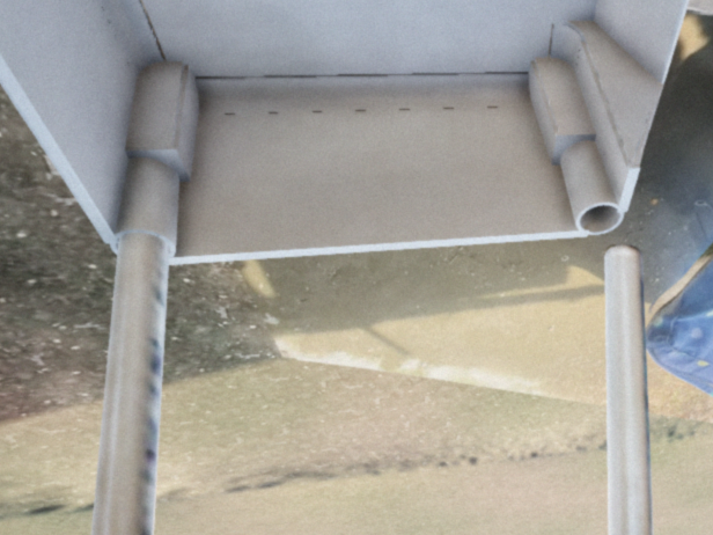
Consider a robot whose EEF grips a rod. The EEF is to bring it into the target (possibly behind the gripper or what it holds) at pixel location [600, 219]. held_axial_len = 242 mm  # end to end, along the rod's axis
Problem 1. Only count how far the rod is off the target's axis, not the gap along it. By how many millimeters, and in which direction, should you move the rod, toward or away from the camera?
13 mm toward the camera
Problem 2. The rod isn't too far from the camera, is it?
Yes, it is.
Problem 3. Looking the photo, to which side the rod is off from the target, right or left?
Right
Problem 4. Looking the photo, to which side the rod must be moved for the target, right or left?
Left
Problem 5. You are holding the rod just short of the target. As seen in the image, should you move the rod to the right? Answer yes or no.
No
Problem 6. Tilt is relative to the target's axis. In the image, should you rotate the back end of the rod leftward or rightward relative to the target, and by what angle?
Rightward, 12°
